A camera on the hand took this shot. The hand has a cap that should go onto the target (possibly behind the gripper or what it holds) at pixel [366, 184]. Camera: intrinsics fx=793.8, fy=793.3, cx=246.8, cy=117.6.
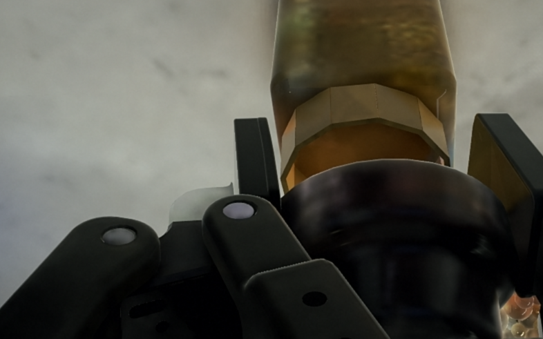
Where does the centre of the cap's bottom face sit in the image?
[382, 226]
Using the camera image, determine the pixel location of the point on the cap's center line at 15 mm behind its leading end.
[390, 292]
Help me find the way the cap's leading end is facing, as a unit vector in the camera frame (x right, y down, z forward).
[0.03, -0.71, 0.70]
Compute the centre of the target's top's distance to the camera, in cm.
18.3 cm
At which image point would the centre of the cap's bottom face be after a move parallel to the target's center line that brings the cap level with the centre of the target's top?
[374, 146]
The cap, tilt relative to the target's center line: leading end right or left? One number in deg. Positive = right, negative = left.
-1
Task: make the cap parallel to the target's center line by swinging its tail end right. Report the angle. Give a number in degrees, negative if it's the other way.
-1
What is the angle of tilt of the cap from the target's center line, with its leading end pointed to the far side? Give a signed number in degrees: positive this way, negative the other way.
-7
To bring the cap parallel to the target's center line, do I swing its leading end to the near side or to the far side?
far side
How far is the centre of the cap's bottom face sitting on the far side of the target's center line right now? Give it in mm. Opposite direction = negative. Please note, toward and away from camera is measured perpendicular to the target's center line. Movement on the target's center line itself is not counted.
-11.2
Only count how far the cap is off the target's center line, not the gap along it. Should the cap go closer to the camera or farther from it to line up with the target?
Farther
